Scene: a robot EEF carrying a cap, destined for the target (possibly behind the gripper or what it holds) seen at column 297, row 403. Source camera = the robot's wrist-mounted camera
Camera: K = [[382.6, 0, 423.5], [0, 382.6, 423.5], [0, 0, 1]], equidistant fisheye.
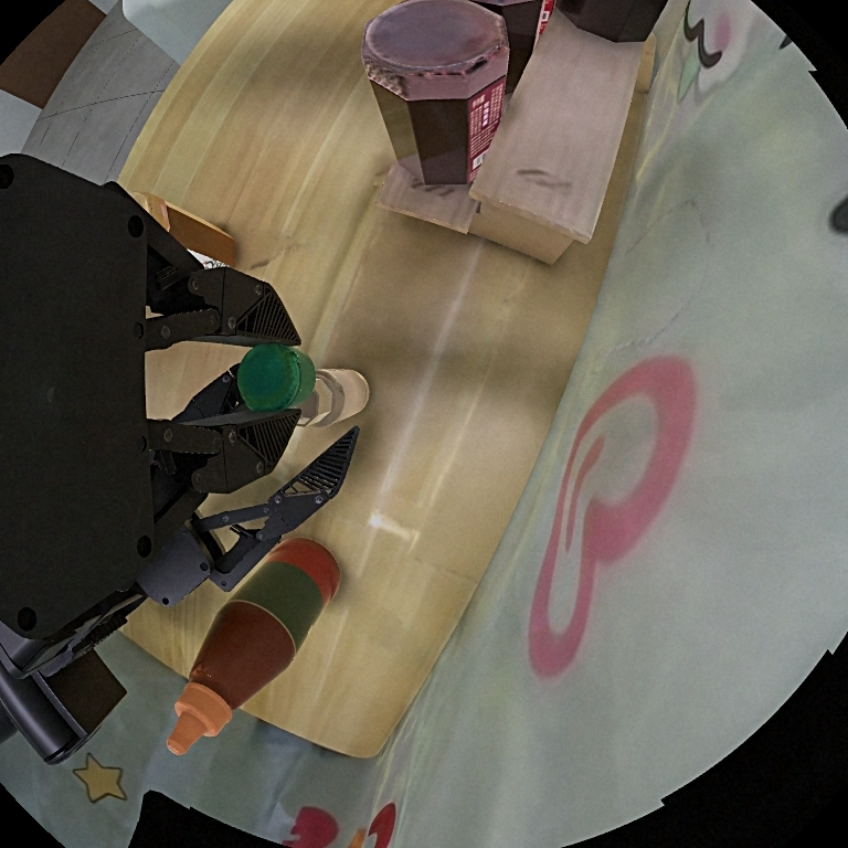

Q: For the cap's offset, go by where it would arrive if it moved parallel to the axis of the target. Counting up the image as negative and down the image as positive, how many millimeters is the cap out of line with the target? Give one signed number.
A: -14.8 mm

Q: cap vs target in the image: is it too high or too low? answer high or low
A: high
